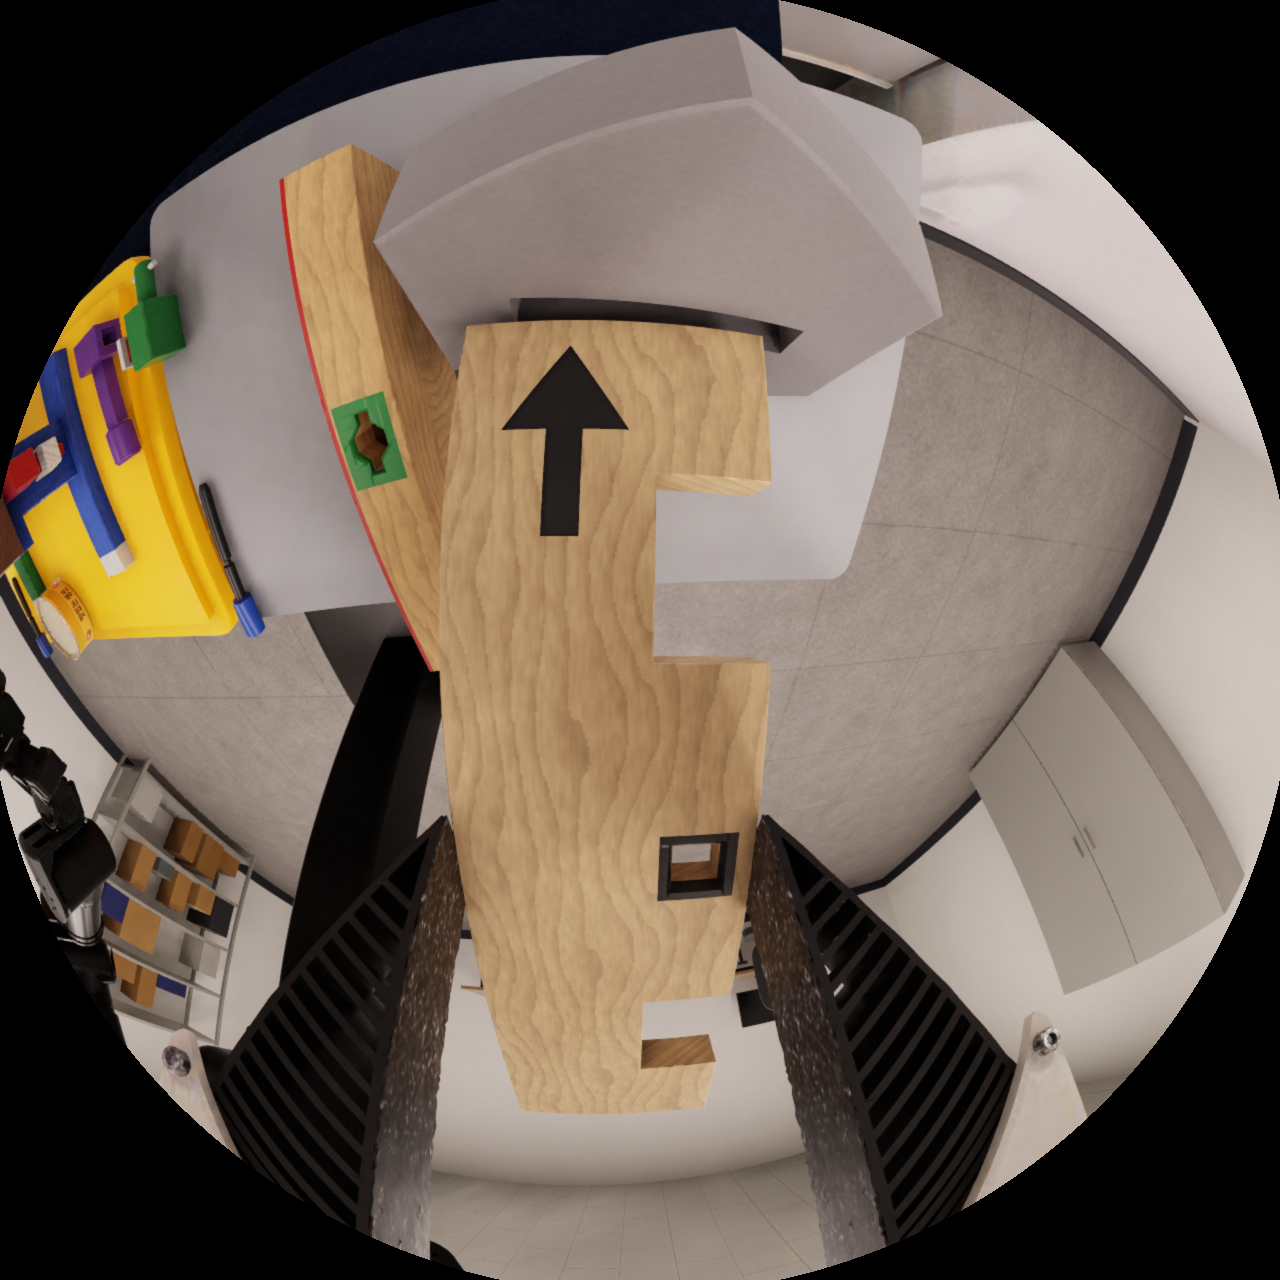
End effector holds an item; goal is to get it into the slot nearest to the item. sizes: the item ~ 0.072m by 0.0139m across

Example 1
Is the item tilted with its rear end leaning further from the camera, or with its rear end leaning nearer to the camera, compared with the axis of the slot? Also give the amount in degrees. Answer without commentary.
6 degrees nearer

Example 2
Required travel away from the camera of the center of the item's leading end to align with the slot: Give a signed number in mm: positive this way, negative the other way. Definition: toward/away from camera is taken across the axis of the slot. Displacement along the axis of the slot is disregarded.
+0.7

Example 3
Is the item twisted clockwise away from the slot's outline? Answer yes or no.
No

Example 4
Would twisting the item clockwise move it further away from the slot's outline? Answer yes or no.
No

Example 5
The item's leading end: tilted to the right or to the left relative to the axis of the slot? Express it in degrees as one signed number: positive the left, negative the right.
+1
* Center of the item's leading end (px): (614, 335)
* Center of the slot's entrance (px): (658, 319)
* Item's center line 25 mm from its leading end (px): (610, 421)
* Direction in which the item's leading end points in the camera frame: [0.02, -1.00, -0.07]
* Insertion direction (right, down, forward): [0.03, -0.99, -0.17]
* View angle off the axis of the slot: 59 degrees
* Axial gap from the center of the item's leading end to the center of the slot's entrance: 5.7 mm
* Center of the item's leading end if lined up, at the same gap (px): (658, 337)
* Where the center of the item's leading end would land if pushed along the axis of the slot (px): (615, 317)
